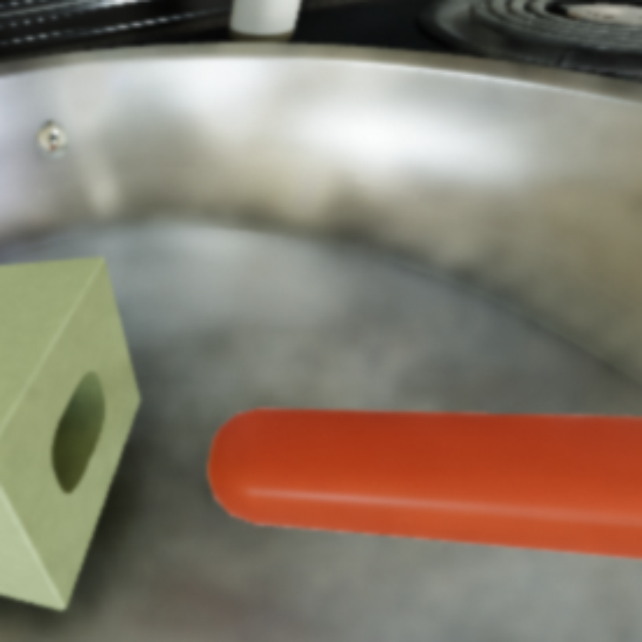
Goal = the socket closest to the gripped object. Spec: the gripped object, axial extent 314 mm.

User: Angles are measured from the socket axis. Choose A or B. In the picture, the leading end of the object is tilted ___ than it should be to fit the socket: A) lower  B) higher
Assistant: A
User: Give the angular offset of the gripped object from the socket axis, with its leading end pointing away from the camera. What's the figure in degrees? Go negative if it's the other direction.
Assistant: +2
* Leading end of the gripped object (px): [212, 460]
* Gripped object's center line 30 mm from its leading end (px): [494, 476]
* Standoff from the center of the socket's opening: 20.6 mm
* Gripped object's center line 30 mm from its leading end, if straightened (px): [492, 487]
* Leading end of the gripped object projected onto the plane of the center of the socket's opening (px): [76, 446]
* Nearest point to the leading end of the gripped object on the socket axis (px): [215, 440]
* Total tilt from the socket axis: 3 degrees
